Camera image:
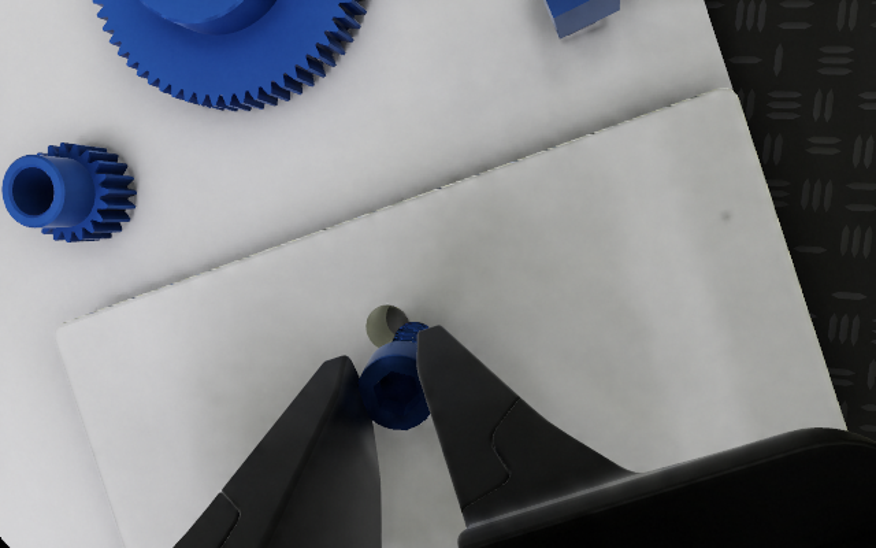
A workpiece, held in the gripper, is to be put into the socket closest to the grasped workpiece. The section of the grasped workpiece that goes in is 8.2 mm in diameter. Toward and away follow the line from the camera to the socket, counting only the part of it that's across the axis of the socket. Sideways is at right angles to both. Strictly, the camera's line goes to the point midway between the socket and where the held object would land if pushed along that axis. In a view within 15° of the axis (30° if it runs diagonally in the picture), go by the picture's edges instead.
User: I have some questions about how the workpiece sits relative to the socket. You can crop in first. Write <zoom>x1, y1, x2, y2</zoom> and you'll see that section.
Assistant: <zoom>310, 250, 500, 440</zoom>
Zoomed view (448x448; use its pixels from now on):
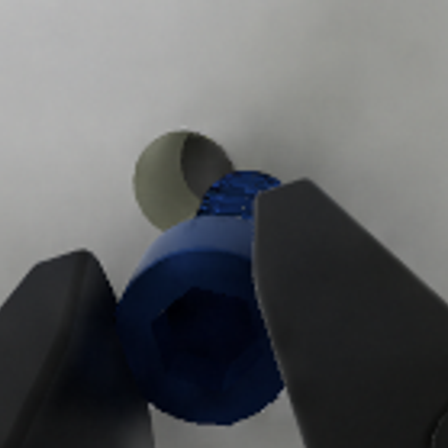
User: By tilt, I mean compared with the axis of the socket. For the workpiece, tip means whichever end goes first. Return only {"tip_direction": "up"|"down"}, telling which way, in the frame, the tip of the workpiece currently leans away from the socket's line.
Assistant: {"tip_direction": "up"}
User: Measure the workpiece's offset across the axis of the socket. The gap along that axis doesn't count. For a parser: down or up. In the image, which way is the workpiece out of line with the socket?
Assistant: down
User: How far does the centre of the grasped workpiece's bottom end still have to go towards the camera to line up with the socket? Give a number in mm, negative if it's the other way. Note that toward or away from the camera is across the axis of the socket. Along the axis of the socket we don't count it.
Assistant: -4.2
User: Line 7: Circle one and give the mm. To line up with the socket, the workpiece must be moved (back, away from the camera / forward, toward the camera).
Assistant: Back, away from the camera, 4.2 mm
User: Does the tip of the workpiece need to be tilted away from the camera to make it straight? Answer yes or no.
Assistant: no
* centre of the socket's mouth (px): [184, 184]
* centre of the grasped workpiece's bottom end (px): [249, 216]
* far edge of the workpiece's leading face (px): [207, 240]
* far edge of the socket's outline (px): [141, 209]
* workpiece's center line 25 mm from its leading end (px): [212, 323]
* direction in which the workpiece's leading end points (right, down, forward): [0.07, -0.21, 0.97]
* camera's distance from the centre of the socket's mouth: 15.1 cm
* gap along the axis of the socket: 2.1 mm
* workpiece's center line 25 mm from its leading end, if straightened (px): [159, 275]
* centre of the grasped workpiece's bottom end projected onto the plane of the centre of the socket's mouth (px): [255, 212]
